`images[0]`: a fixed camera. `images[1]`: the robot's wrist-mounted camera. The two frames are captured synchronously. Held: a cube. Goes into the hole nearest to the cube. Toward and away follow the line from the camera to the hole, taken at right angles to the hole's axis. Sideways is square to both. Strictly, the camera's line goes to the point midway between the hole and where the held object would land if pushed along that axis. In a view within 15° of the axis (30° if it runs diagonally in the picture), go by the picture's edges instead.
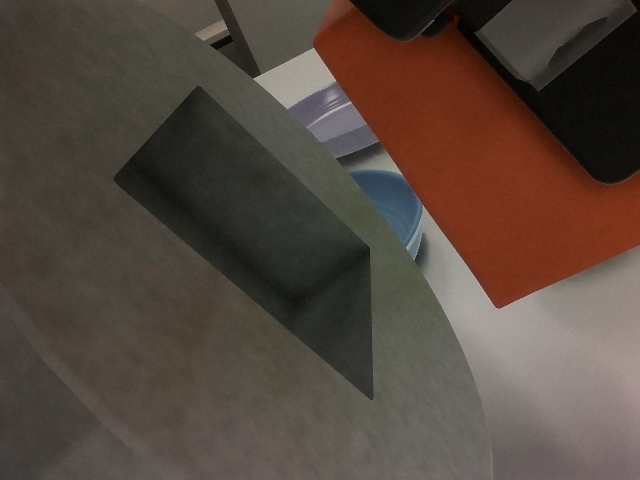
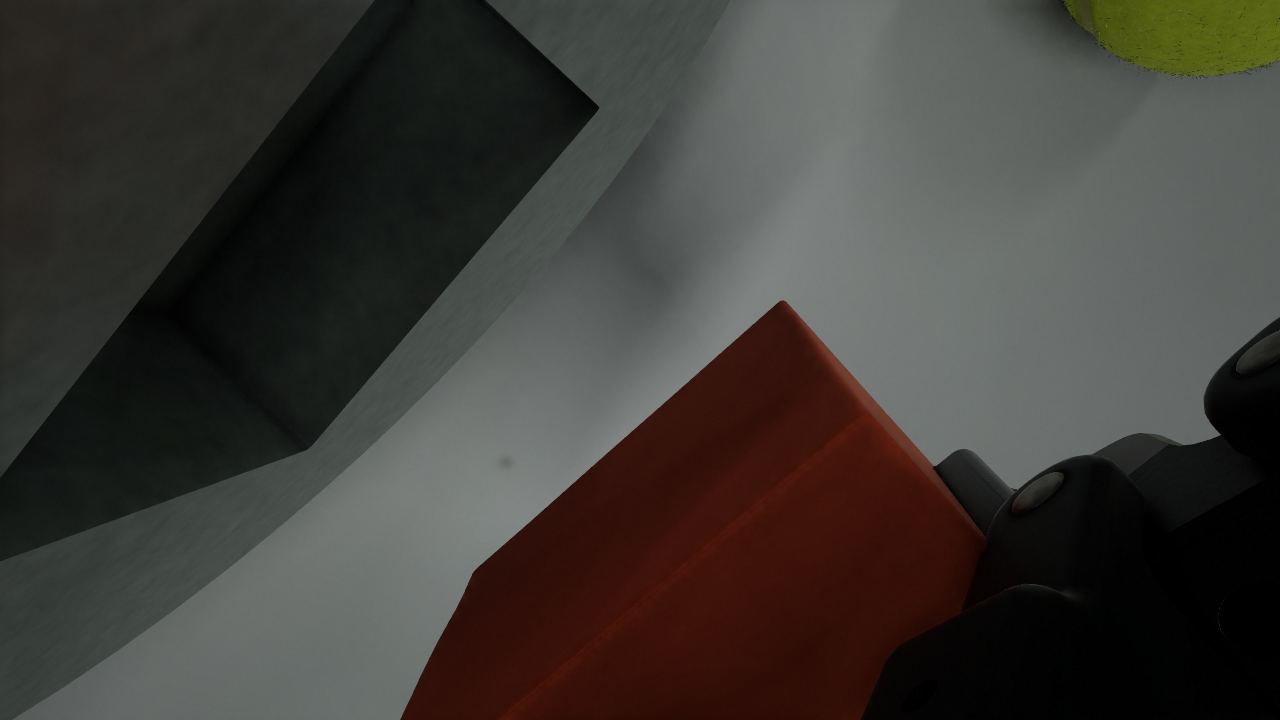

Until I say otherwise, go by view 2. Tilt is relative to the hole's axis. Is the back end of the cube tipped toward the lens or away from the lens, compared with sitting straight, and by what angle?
Away from the lens, 10°
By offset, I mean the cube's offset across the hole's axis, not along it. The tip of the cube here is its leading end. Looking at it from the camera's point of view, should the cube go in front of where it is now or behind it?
front
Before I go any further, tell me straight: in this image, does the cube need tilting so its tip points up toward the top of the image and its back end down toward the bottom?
No
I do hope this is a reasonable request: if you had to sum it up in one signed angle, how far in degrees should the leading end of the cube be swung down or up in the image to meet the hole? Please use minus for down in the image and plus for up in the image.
-2°
